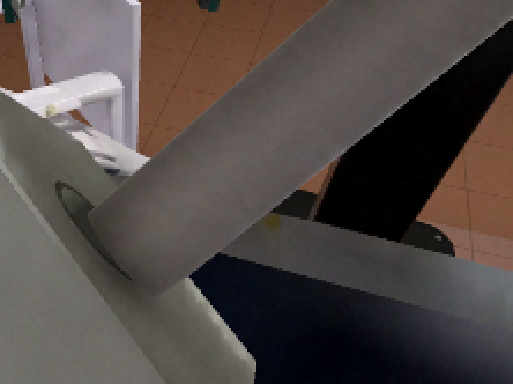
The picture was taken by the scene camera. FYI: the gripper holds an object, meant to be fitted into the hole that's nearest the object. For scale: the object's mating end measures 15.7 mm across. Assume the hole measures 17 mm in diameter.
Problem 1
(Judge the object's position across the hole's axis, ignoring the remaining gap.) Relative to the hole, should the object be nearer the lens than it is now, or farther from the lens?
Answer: Farther
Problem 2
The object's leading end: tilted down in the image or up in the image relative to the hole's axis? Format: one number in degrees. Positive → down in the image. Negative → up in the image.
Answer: +0.2
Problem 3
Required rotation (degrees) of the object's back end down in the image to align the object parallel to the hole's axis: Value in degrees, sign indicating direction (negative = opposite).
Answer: +0.2
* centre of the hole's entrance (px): (100, 231)
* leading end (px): (125, 254)
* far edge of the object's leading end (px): (131, 246)
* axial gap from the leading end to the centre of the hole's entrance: 1.4 mm
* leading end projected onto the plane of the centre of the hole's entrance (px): (117, 260)
